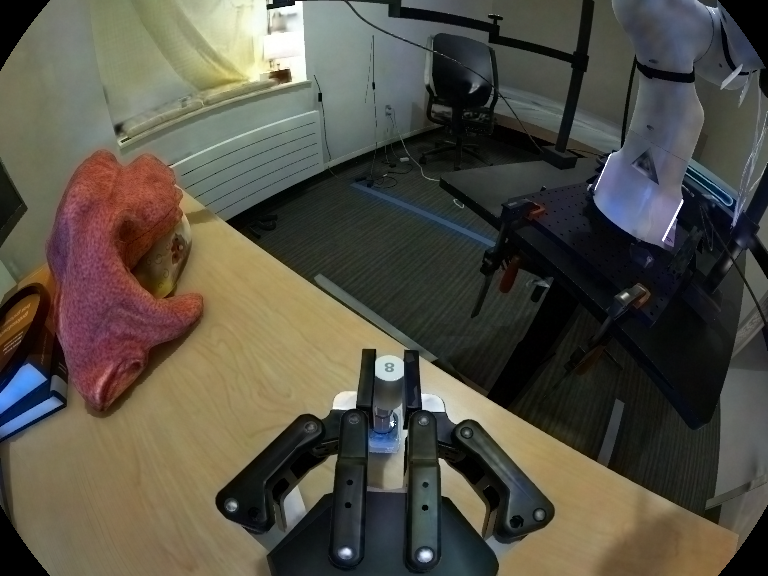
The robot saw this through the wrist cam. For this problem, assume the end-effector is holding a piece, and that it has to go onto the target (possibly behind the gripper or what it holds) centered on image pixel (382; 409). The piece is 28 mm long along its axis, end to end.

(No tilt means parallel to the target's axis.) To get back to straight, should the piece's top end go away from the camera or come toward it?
Toward

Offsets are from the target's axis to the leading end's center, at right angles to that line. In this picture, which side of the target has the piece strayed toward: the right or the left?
It has strayed toward the right.

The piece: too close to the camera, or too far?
Too close

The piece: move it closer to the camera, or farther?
Farther

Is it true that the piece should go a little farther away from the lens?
Yes
